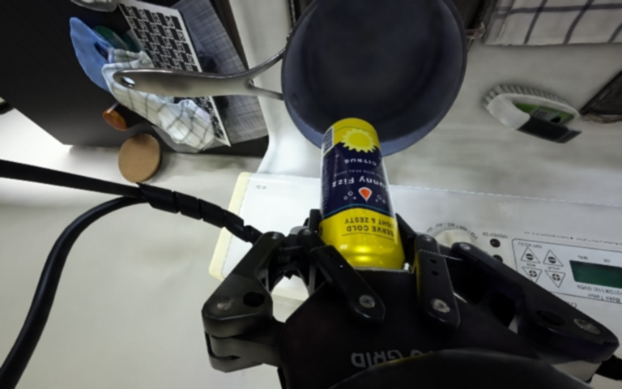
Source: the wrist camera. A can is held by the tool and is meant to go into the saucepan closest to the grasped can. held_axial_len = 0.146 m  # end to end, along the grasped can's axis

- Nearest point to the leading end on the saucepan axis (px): (361, 107)
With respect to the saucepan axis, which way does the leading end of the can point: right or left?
Left
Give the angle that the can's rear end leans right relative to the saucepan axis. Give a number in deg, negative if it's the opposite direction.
+8
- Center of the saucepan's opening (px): (362, 96)
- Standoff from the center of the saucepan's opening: 21 mm
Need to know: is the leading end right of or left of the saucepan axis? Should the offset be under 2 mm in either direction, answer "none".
Left
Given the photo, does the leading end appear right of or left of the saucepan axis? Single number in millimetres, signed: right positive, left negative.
-9
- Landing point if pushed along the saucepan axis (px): (350, 126)
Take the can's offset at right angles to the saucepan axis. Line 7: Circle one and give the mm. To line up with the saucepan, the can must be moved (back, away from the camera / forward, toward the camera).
Forward, toward the camera, 35 mm
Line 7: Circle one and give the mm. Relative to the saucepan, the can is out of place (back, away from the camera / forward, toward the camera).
Back, away from the camera, 35 mm
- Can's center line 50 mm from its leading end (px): (351, 172)
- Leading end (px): (348, 138)
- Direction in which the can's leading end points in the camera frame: [0.06, -0.80, 0.60]
